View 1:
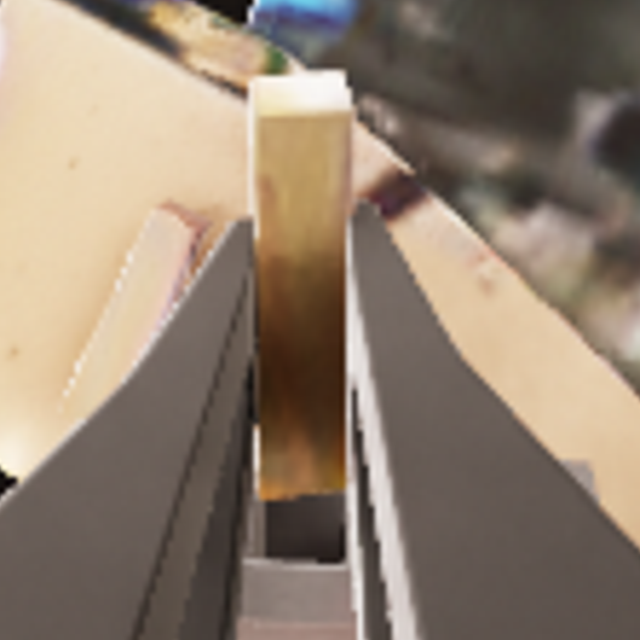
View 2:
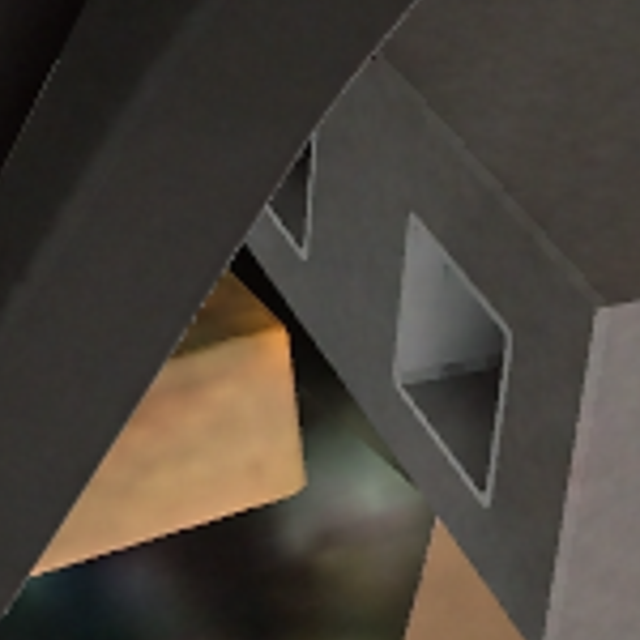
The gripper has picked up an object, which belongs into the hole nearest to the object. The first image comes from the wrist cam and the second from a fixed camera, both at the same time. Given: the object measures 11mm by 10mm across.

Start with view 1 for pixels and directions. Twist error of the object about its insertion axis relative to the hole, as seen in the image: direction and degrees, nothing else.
counterclockwise 10°
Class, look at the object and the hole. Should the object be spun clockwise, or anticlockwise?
clockwise
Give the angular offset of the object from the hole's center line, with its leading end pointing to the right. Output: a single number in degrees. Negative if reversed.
1
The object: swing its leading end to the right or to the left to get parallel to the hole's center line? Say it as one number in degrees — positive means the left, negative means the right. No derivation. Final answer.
1
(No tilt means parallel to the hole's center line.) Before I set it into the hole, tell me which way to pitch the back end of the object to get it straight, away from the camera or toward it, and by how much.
Toward the camera by 6°
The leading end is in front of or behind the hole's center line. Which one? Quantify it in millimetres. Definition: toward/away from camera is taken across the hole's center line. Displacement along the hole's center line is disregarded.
in front, 2 mm
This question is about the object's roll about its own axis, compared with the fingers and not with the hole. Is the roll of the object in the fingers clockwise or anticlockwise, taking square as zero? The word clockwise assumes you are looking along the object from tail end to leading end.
anticlockwise
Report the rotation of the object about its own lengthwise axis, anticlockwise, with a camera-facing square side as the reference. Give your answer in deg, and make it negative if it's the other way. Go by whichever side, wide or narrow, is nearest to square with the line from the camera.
5
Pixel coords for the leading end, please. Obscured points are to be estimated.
[301, 462]
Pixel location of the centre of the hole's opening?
[300, 519]
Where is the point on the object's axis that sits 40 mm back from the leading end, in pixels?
[301, 158]
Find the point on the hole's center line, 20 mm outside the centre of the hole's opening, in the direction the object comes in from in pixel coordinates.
[302, 395]
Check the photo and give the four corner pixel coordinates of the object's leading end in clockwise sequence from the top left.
[255, 435], [341, 426], [351, 491], [257, 502]
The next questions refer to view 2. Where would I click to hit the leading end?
[261, 369]
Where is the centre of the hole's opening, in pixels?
[448, 359]
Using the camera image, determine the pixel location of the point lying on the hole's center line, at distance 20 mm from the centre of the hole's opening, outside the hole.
[106, 423]
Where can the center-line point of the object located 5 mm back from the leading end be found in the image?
[174, 395]
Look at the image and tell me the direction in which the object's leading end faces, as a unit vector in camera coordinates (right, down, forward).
[0.92, -0.27, 0.28]
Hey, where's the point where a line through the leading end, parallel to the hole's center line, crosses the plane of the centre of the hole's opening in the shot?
[450, 335]
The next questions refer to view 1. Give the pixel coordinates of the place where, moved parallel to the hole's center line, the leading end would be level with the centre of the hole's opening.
[300, 531]
